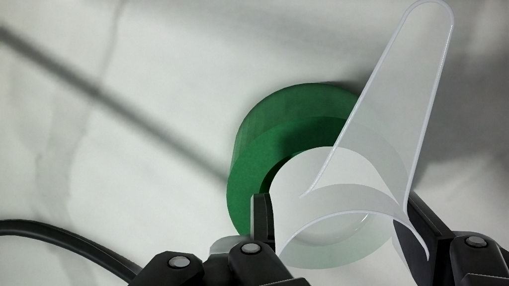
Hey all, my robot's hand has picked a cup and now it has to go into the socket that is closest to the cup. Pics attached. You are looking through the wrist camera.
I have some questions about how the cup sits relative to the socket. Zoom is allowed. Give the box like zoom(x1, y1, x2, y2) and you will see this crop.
zoom(200, 46, 440, 286)
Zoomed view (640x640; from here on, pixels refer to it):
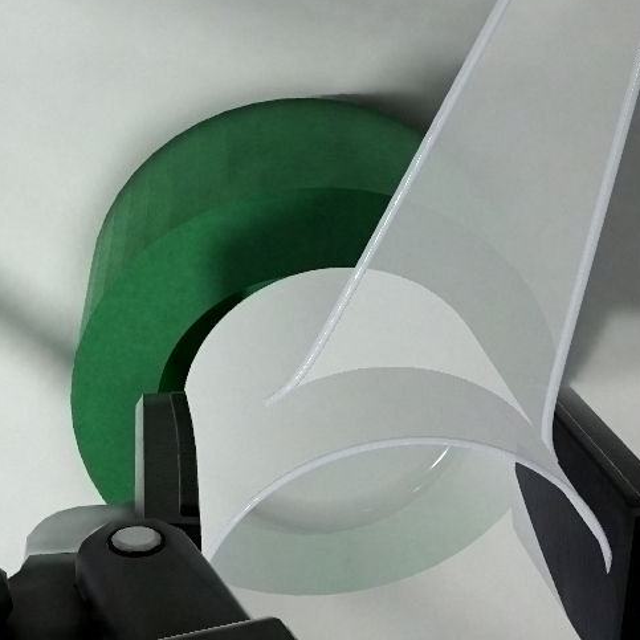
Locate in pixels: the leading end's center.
(331, 395)
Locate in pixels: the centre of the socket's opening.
(312, 411)
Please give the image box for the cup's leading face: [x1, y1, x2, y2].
[185, 263, 476, 515]
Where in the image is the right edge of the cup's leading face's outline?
(477, 369)
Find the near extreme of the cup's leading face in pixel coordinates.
(311, 266)
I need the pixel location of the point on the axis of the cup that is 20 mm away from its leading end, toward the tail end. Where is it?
(356, 474)
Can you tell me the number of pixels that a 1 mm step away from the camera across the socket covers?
5.6
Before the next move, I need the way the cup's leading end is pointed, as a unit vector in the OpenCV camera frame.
[-0.03, -0.42, 0.91]
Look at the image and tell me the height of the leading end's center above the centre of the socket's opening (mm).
3.0
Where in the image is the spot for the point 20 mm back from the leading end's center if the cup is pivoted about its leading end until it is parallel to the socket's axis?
(345, 478)
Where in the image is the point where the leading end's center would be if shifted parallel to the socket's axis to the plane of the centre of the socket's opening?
(329, 384)
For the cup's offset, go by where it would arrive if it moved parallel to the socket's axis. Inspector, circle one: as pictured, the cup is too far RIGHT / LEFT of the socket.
Right
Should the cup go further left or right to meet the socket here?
left
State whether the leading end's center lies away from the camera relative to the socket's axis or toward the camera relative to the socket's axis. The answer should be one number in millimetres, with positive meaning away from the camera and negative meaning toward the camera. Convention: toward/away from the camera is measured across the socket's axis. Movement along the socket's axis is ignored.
-4.3
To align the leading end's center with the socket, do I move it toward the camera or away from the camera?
Away
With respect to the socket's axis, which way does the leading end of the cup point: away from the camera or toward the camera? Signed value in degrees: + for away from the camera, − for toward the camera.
1
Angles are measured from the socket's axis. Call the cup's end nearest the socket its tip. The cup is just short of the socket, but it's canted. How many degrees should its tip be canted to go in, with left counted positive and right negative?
-4°
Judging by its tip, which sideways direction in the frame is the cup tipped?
Left
